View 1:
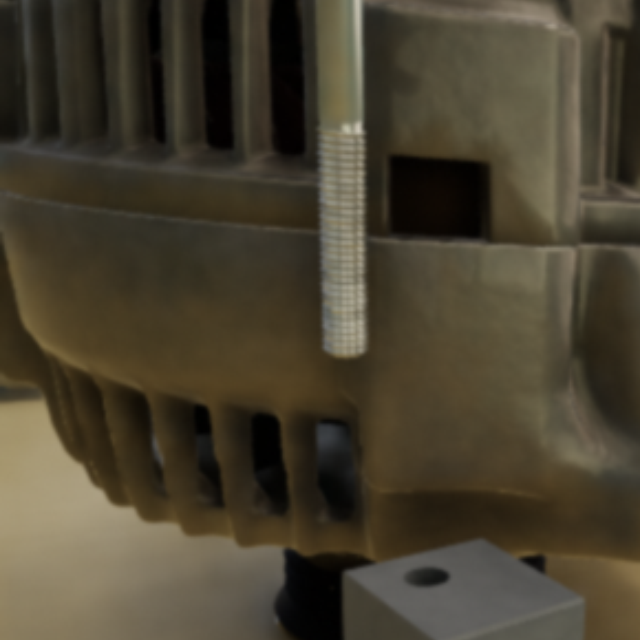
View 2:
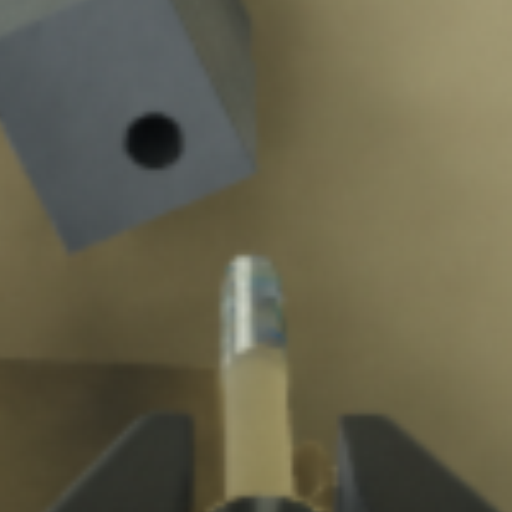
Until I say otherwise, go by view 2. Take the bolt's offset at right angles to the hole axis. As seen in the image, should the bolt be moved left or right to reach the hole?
Left
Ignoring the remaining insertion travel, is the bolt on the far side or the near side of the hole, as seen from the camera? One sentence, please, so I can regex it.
It is on the far side.
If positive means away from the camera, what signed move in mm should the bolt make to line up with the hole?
-1.9 mm
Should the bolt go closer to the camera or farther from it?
Closer
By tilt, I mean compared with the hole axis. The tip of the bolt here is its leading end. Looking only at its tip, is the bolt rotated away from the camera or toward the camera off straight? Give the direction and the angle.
Away from the camera, 7°
